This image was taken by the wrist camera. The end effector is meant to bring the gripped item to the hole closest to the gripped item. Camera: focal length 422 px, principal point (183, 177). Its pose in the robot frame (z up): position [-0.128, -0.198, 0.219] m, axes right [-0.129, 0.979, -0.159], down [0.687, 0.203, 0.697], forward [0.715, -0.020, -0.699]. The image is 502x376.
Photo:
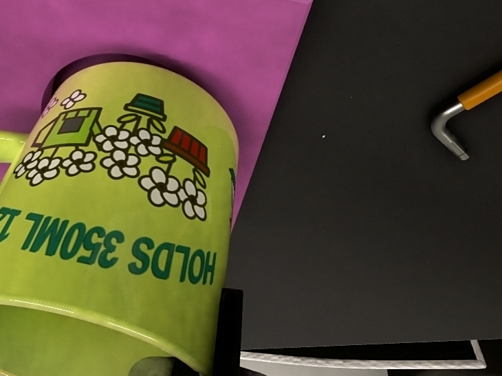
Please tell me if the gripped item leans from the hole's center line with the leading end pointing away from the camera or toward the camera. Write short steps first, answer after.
If it were straight, the gripped item would be seen about 43° from end-on
It's seen about 46° from end-on
Its rear end leans 46 - 43 = 3° away from the camera, so its leading end points toward the camera
So: toward
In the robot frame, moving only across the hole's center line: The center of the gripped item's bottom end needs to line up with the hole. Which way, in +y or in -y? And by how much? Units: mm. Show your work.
Move right ≈ -6.3 mm, along [0.21, 0.98, 0.00]
Move away from the camera ≈ 7.8 mm, along [0.98, -0.21, 0.00]
y: -6.3 × 0.98 + 7.8 × -0.21 = -7.8 mm
So: -y, 7.8 mm
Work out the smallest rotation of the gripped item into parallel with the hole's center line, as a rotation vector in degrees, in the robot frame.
[0, -4, 0]
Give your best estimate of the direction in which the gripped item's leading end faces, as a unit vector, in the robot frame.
[-0.07, 0.00, -1.00]
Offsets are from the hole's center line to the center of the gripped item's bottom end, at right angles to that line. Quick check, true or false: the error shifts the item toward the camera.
True
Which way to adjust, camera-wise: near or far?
Far.
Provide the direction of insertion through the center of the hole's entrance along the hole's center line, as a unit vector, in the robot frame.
[0.00, 0.00, -1.00]
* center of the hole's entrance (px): (130, 137)
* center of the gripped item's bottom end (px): (143, 142)
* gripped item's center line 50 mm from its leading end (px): (112, 236)
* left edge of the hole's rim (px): (40, 103)
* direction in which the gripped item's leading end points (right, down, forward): [0.17, -0.74, 0.65]
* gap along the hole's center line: 8.3 mm
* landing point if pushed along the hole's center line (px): (147, 130)
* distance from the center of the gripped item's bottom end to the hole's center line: 10.1 mm
